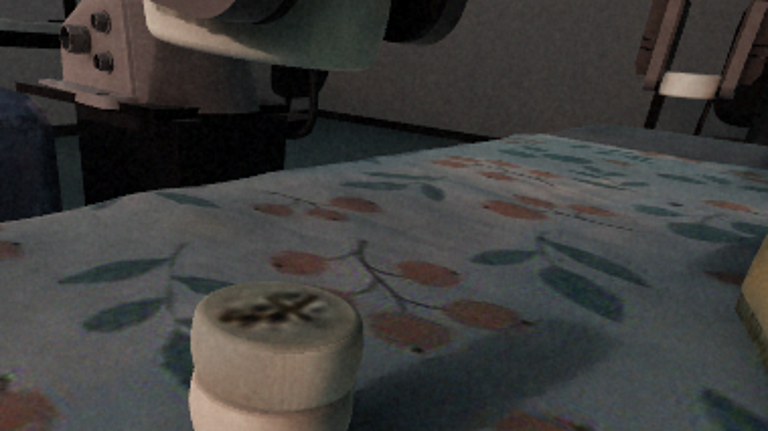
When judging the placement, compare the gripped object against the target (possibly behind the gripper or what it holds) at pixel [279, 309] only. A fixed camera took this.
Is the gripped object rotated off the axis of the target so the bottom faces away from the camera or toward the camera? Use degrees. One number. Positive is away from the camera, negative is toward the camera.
3
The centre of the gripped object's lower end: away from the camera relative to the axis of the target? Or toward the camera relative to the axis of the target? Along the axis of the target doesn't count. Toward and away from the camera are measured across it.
toward
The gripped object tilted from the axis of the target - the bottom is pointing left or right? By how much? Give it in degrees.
left, 3 degrees
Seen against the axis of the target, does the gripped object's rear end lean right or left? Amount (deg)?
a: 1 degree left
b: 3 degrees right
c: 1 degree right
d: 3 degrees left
b
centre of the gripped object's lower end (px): x=263, y=52
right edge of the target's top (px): x=363, y=314
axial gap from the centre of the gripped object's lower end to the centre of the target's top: 32.3 mm
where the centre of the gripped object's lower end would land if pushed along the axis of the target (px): x=252, y=325
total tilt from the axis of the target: 4 degrees
